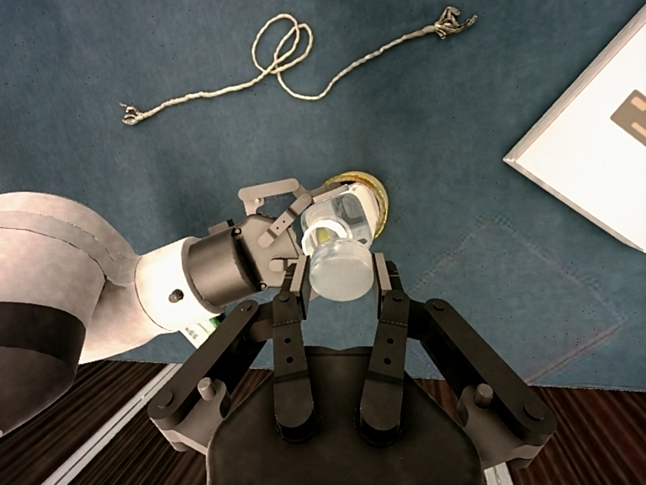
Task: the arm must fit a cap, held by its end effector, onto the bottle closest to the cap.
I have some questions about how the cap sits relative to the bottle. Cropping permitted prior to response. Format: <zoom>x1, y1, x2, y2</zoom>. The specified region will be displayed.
<zoom>290, 190, 430, 330</zoom>
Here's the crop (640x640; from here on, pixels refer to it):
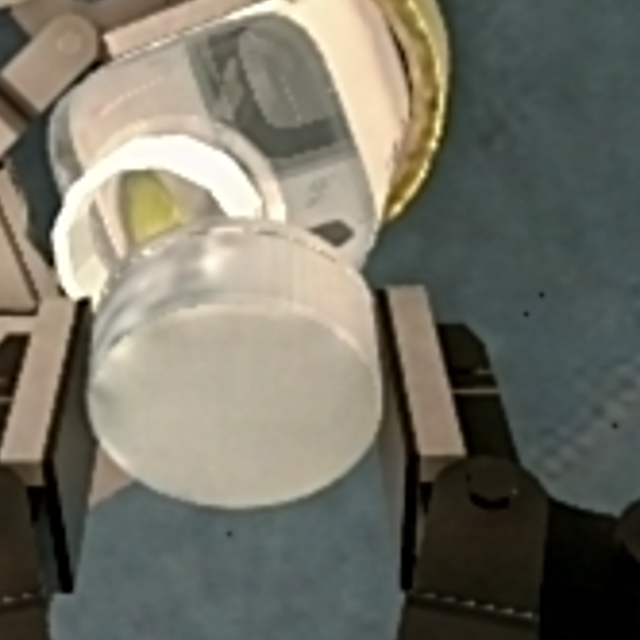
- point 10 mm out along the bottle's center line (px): [135, 274]
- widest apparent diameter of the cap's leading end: 278 px
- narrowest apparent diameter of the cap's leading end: 208 px
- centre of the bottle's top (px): [151, 255]
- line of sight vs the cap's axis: 42 degrees
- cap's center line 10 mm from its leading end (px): [233, 373]
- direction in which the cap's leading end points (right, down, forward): [0.06, -0.61, 0.79]

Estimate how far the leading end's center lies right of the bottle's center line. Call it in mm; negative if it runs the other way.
19.5

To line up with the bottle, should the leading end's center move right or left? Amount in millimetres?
19.5 mm left

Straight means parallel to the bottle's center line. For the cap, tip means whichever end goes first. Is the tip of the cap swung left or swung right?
It's swung left.

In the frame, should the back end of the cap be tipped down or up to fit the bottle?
up

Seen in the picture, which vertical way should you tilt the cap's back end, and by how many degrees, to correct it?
Up, 19°
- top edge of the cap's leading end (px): [237, 214]
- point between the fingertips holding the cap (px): [233, 366]
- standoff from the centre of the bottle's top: 26.2 mm
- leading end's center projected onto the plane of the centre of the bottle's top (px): [264, 266]
